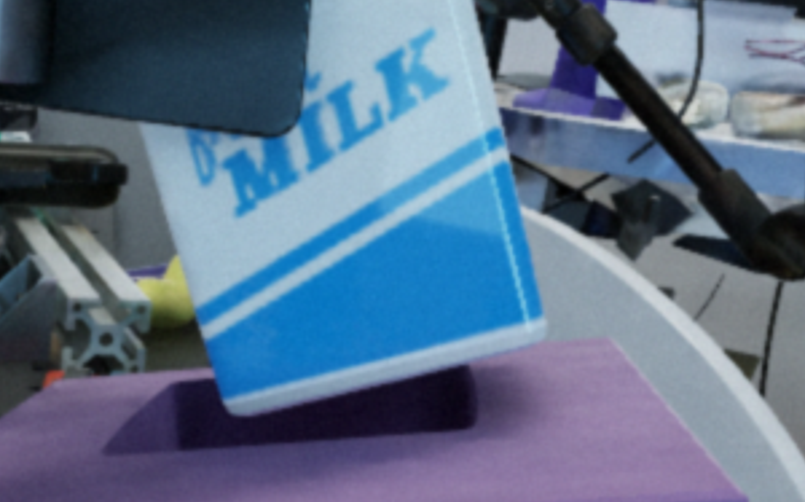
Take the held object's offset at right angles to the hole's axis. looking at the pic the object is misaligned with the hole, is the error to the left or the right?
to the right

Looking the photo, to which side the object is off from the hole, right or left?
Right

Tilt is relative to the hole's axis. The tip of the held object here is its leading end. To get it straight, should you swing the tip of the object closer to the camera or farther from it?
closer

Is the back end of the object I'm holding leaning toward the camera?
Yes.

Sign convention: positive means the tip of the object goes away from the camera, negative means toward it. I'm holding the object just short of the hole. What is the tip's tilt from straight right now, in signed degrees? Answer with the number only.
2

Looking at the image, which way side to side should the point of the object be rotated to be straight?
Left

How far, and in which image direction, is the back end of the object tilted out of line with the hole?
10° to the left
